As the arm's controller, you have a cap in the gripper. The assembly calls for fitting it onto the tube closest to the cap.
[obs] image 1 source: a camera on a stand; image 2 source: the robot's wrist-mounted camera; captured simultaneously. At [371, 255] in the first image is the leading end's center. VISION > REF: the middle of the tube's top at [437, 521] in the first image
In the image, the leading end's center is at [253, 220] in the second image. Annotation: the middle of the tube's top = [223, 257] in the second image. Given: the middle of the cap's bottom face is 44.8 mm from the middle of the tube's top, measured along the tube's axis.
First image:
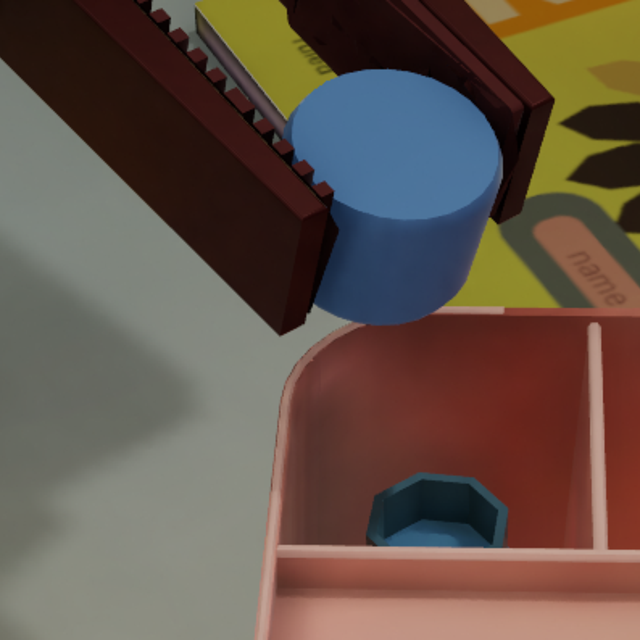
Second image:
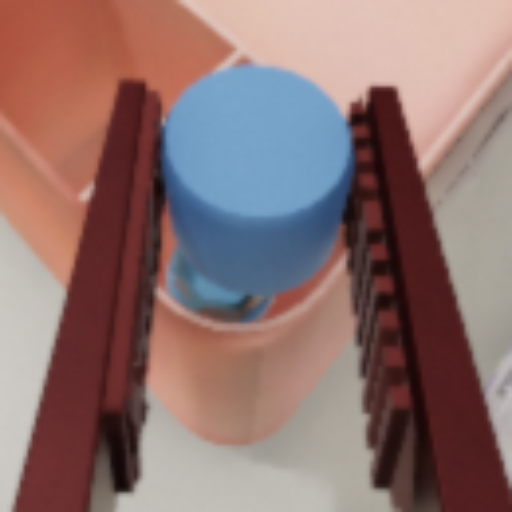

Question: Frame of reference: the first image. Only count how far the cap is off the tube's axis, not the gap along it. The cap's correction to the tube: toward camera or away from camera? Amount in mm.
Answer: Toward camera, 4.4 mm.

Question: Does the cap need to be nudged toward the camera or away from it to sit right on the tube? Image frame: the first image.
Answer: Toward it
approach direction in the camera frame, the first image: [0.02, 0.72, 0.69]
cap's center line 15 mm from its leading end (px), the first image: [388, 176]
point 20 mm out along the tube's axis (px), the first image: [439, 417]

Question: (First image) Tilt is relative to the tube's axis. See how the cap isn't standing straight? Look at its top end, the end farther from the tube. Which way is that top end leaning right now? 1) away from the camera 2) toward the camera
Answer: 2

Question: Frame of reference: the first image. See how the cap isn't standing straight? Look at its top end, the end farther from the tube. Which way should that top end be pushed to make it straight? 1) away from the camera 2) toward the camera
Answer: 1
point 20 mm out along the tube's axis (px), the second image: [225, 220]
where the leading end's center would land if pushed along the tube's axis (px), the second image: [243, 306]
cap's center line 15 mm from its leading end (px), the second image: [256, 160]
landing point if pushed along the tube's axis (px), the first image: [374, 499]

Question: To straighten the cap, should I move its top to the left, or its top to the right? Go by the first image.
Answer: Top to the left
